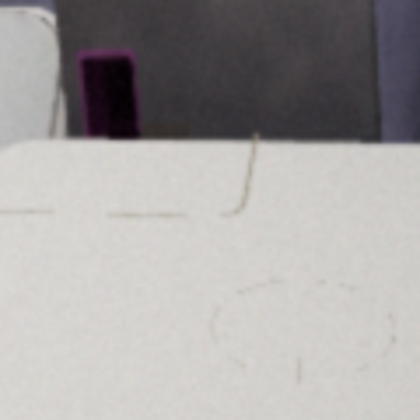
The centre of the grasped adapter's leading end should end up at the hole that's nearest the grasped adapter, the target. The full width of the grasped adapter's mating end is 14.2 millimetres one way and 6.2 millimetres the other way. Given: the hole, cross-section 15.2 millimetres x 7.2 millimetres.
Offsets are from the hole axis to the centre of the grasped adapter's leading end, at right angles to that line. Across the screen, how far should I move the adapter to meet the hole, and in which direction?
11 mm to the left

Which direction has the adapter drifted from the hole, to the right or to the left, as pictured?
It has drifted to the right.

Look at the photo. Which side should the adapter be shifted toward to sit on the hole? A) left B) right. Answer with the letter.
A

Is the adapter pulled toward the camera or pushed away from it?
pulled

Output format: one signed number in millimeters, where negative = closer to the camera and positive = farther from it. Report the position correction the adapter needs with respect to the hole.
5
